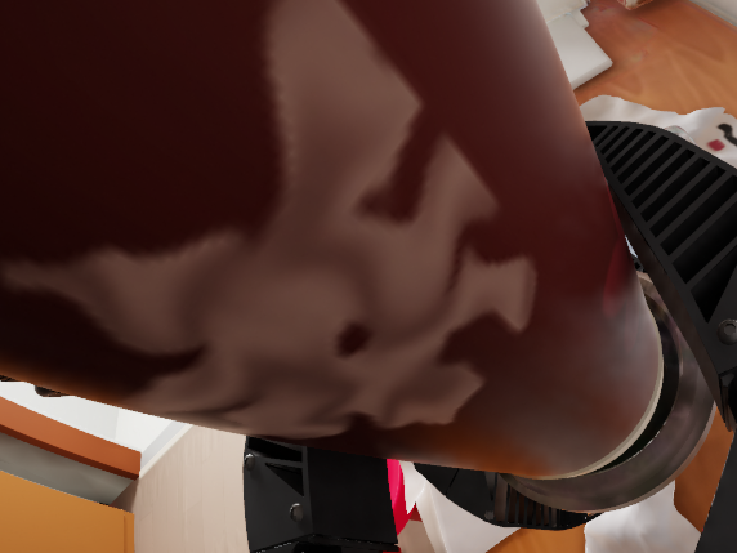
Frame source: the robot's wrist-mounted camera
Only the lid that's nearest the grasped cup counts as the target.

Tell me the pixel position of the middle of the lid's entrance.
(579, 372)
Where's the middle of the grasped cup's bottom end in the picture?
(560, 374)
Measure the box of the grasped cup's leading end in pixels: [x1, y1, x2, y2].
[469, 280, 663, 478]
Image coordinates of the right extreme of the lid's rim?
(682, 354)
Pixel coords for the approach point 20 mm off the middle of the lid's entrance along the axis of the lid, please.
(554, 350)
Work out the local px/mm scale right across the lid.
2.8
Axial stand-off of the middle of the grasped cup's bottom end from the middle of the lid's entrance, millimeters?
14.9 mm
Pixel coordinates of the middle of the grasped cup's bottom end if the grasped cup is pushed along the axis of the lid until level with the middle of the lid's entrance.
(578, 389)
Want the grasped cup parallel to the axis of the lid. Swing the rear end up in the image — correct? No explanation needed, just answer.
Yes
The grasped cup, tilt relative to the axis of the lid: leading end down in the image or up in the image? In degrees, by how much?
Up, 4°
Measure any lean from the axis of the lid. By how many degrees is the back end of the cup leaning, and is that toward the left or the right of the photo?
3°, toward the right.
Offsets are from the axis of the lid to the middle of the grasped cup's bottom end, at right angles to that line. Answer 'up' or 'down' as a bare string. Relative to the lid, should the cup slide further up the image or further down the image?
up
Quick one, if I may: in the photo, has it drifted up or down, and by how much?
Down, 5.9 mm
